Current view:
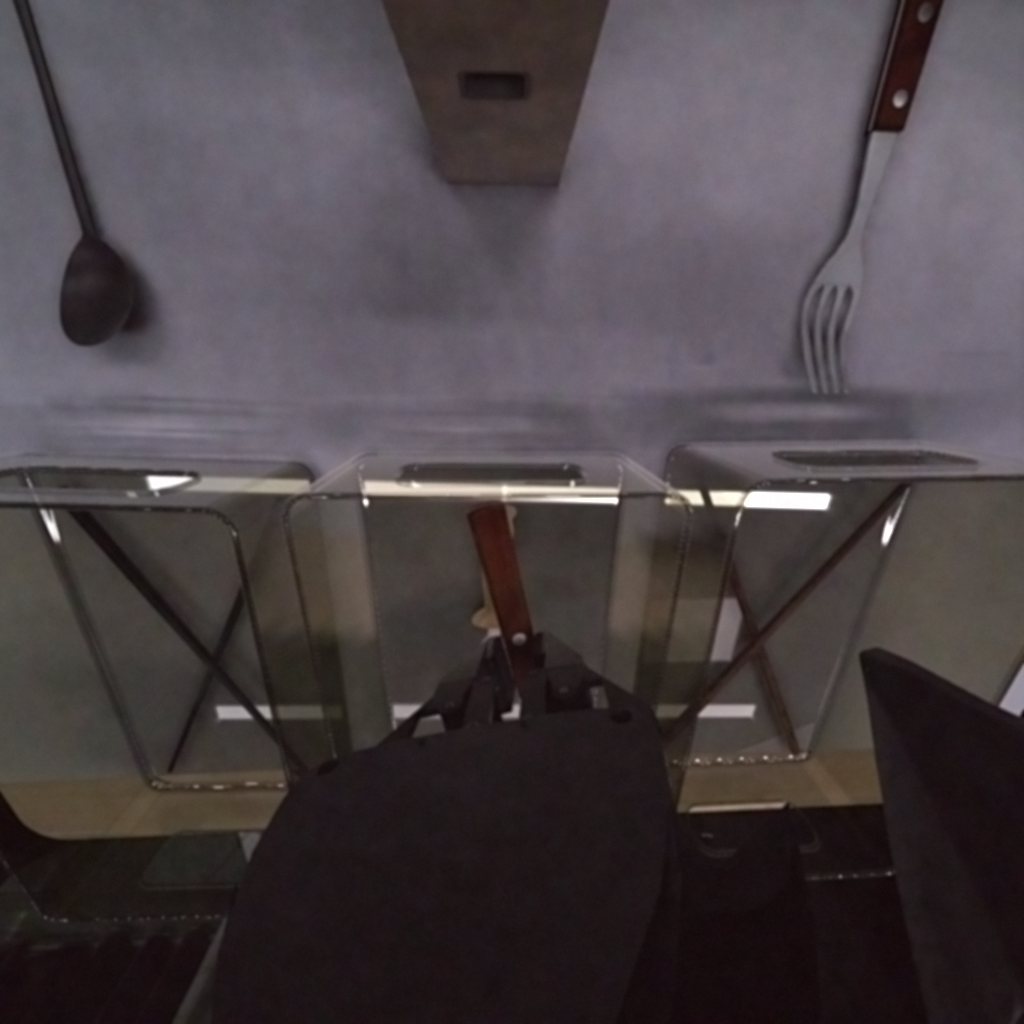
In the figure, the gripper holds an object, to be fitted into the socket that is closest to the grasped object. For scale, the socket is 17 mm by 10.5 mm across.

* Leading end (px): [484, 504]
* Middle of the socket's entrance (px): [494, 86]
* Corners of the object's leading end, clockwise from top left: [464, 506], [501, 497], [504, 501], [465, 511]
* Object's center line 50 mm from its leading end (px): [511, 611]
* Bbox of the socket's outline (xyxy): [462, 72, 525, 98]
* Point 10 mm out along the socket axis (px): [494, 131]
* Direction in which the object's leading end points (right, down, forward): [-0.23, -0.94, -0.24]
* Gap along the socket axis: 128 mm
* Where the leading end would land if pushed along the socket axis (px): [479, 96]
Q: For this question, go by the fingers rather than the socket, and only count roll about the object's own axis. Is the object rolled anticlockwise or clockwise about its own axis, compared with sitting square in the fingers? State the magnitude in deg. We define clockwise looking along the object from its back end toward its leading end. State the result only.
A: Clockwise, 10.1°
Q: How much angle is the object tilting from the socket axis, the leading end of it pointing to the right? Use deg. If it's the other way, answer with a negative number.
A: -13.5
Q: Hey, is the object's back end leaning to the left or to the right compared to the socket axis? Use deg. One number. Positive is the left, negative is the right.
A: -13.5
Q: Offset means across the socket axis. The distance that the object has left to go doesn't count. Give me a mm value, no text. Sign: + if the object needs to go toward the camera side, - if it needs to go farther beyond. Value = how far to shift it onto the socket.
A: 5
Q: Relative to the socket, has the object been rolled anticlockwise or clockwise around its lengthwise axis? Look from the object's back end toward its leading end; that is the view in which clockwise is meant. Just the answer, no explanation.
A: Clockwise
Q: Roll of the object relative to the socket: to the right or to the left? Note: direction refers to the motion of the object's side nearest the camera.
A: Right
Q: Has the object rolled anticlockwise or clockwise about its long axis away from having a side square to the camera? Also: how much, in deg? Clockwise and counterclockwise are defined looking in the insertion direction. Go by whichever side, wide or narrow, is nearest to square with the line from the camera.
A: Clockwise, 1.6°
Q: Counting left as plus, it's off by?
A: 5 mm
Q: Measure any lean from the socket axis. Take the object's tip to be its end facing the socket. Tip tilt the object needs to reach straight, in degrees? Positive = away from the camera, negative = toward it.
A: -7.4°
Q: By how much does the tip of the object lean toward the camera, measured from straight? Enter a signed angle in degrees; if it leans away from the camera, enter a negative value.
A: -7.4°
